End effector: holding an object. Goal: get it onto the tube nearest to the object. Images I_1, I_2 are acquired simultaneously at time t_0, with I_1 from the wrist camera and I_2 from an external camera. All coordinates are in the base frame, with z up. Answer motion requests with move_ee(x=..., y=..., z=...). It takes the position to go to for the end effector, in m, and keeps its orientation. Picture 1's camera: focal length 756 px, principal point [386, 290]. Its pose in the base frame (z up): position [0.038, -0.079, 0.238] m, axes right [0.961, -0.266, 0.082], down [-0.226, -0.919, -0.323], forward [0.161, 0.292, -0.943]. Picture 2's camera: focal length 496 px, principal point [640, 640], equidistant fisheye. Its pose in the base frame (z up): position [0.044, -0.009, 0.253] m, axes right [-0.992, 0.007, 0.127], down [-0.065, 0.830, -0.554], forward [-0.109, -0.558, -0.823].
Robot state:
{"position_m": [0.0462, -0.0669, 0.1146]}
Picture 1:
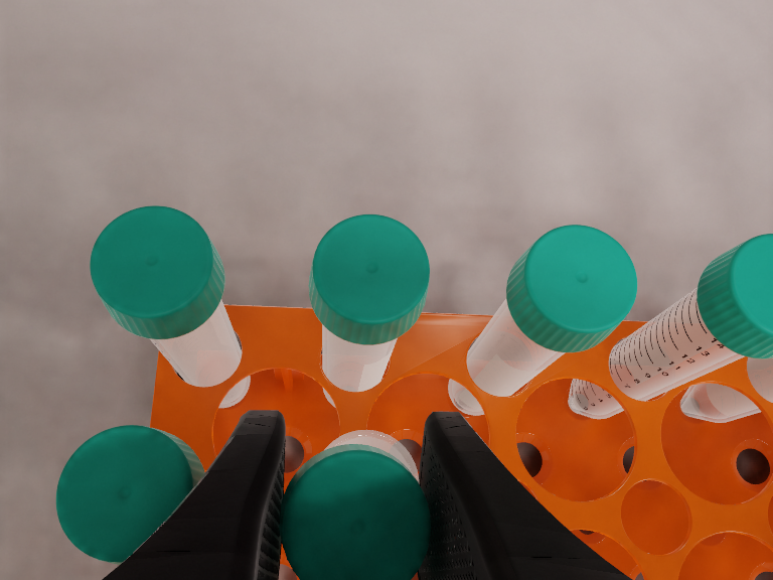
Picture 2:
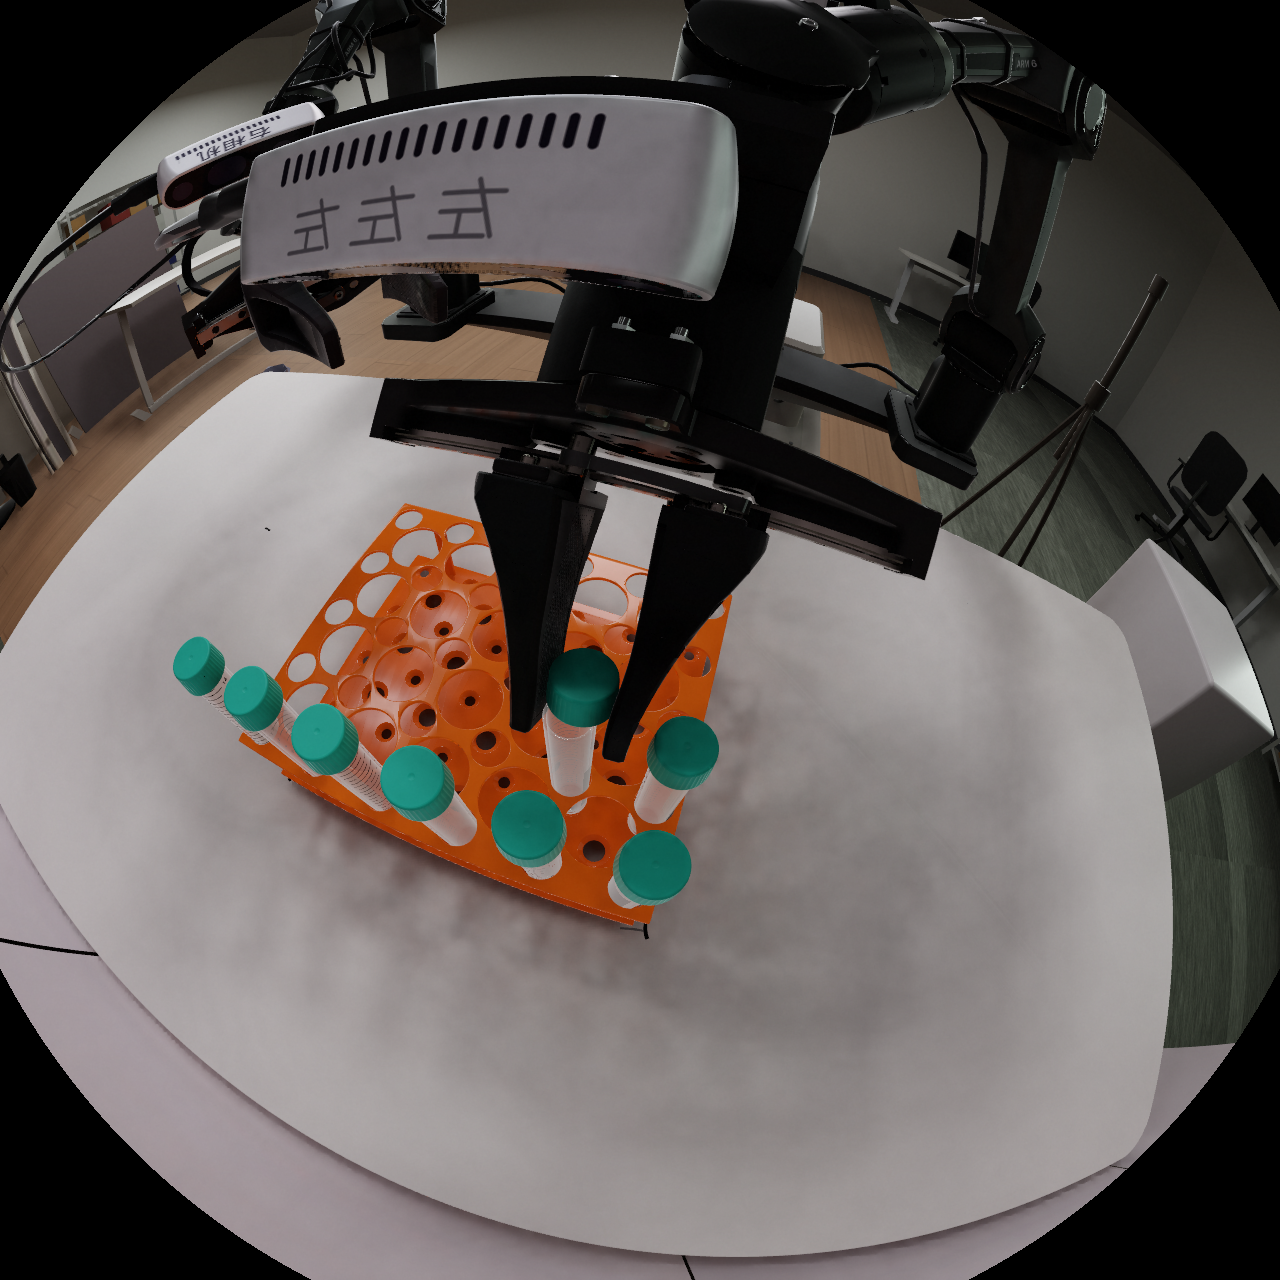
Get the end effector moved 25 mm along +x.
move_ee(x=0.0712, y=-0.0669, z=0.1146)
